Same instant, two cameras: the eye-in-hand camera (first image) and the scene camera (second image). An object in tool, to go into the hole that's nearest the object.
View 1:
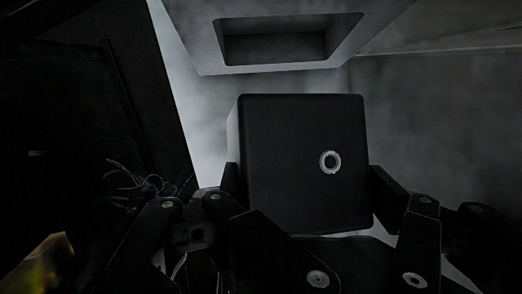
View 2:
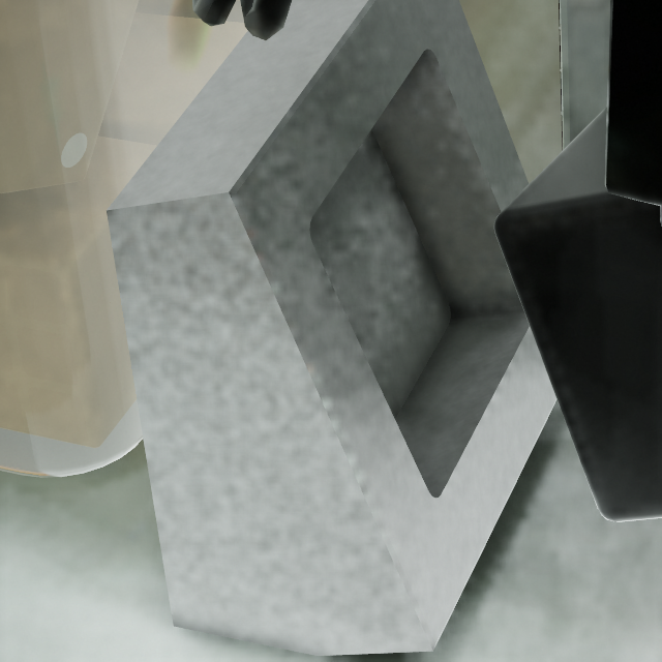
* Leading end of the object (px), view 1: (286, 106)
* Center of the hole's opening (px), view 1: (282, 44)
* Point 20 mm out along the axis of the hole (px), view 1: (285, 77)
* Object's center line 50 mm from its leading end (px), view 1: (291, 182)
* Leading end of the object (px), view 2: (606, 303)
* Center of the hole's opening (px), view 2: (432, 269)
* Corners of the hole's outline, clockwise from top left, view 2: (434, 35), (539, 306), (430, 514), (306, 225)
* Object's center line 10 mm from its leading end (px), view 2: (648, 296)
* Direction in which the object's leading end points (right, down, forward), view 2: [-0.84, 0.13, 0.53]
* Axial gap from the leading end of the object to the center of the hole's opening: 35.7 mm
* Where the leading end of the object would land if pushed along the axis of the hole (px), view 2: (457, 319)
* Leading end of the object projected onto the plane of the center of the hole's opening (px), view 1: (281, 52)
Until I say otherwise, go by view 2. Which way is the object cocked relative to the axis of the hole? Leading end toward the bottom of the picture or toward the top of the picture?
Down
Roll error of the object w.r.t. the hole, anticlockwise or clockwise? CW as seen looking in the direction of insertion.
Clockwise
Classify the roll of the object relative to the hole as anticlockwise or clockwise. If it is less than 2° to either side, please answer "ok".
Clockwise
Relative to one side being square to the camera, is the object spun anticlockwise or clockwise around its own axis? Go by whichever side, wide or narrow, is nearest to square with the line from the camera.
Anticlockwise
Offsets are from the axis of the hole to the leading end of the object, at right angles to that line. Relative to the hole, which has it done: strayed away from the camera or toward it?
away
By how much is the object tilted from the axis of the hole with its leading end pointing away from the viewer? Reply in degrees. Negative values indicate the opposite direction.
3
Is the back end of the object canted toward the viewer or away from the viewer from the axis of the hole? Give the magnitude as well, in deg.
Toward, 3°
